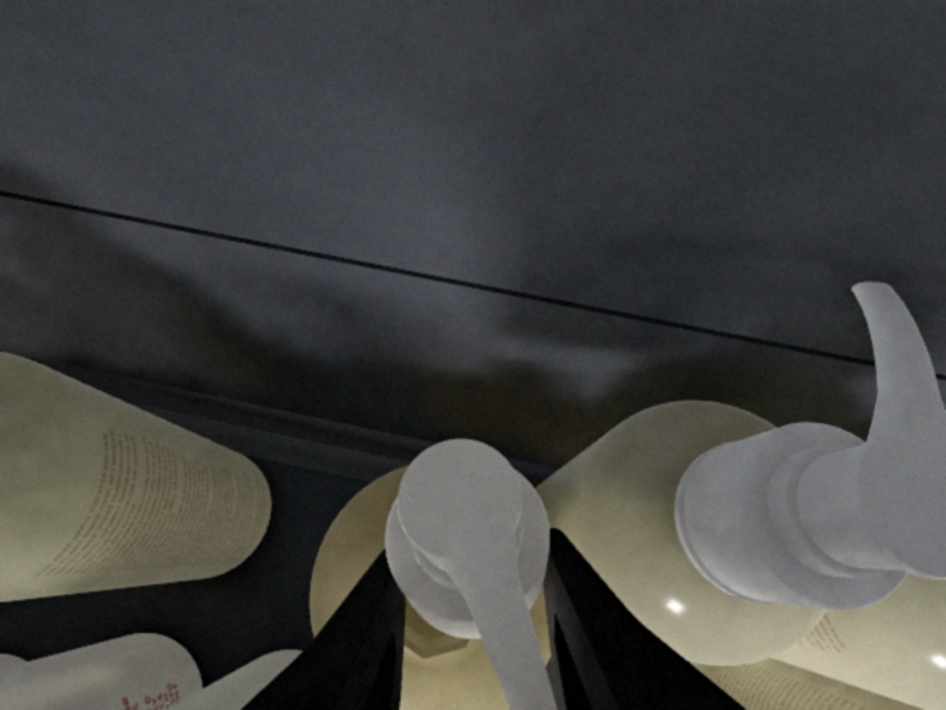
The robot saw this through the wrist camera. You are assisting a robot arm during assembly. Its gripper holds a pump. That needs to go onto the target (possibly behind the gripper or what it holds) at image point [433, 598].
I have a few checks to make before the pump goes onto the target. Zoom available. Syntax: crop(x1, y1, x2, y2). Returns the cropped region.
crop(320, 380, 640, 700)
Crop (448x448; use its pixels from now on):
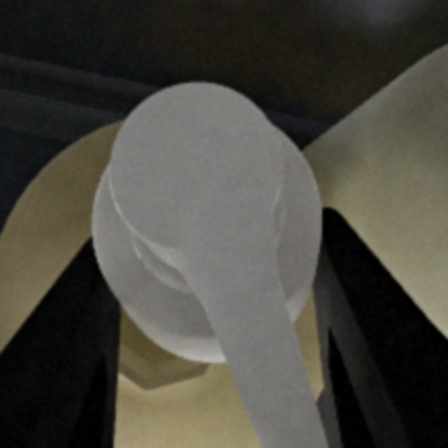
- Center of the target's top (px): (159, 306)
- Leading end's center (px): (214, 249)
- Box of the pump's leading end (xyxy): [114, 150, 316, 362]
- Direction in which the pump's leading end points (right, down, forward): [0.05, 0.53, 0.85]
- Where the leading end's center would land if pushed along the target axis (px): (211, 248)

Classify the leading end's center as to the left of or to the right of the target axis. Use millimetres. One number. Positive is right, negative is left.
+8.3

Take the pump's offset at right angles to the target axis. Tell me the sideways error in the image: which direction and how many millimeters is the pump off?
Right, 8.3 mm

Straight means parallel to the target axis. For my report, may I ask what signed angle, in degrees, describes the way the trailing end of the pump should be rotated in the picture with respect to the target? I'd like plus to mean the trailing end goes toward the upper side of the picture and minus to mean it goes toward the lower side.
-13°

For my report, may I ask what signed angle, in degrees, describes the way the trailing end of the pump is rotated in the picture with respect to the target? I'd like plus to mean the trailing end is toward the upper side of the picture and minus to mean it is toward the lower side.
+13°

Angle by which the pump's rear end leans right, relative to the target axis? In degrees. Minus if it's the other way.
-5

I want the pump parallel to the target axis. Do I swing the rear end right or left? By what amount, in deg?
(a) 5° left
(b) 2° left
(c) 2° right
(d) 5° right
d

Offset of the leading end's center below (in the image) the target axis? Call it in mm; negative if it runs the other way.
-8.8

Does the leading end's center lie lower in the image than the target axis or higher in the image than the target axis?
Higher
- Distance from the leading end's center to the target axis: 12.1 mm
